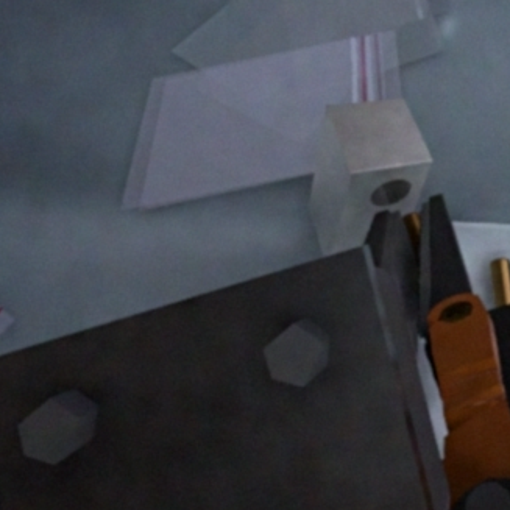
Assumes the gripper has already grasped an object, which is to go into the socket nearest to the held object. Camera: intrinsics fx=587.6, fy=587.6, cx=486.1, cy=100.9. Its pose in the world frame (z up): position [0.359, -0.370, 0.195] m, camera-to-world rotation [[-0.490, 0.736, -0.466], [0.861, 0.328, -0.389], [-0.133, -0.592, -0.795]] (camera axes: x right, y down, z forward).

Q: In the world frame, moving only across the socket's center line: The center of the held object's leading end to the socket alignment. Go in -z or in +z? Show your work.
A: Move right ≈ -2.3 mm, along [-0.81, 0.59, -0.06]
Move away from the camera ≈ -8.0 mm, along [0.05, -0.04, -1.00]
z: -2.3 × -0.06 + -8.0 × -1.0 = 8.1 mm
Answer: +z
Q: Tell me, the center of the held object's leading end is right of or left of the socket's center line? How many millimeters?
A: 2.3 mm right
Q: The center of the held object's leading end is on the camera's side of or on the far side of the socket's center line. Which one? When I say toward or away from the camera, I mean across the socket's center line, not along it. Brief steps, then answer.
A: Leading end at (409, 217), socket at (391, 193)
Gap along the axis ≈ 6.0 mm
Pushed straight in, it lands at (402, 202)
Its miss has a component of 13.4 px away from the camera
Scale that way ≈ 1.68 px/mm
Offset = 13.4 / 1.68 = 8.0 mm
Answer: Far side
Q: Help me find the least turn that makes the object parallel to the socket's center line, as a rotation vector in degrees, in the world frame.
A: [1, 0, 0]
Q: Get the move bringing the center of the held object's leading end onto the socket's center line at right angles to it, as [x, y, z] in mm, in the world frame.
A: [1.4, -1.0, 8.1]
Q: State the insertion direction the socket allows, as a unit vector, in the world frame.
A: [-0.59, -0.81, 0.00]
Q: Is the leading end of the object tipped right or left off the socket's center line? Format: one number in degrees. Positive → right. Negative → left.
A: 0
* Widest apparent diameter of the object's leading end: 24 px
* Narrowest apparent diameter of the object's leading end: 11 px
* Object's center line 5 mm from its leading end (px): (414, 231)
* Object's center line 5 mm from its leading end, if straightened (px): (414, 231)
